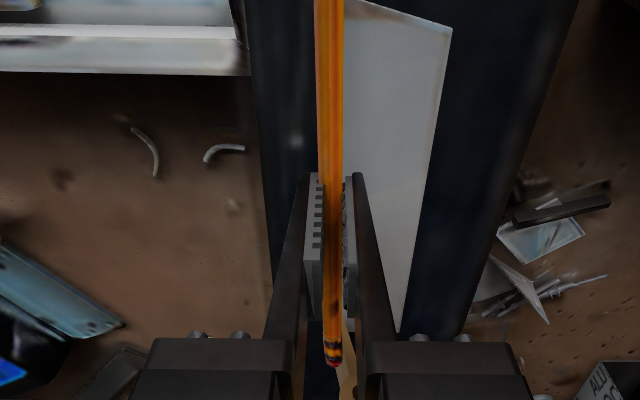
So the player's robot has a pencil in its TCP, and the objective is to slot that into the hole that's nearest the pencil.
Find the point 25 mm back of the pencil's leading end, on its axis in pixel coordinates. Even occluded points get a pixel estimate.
(333,328)
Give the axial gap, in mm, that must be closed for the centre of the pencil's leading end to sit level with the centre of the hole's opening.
12 mm
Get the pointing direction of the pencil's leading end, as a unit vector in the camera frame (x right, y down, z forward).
[0.04, 0.80, 0.60]
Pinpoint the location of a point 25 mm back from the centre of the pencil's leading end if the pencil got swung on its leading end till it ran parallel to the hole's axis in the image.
(334,329)
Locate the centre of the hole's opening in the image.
(362,392)
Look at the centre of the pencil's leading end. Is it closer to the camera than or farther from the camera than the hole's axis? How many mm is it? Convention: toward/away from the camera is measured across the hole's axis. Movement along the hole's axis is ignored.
7 mm farther
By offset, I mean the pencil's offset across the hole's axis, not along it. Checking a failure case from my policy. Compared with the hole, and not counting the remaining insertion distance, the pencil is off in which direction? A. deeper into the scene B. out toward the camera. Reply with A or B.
A
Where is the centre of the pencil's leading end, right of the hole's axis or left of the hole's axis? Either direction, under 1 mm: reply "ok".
Left
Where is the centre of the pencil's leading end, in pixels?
(334,361)
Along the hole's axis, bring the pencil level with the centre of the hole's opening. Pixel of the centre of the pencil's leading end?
(333,375)
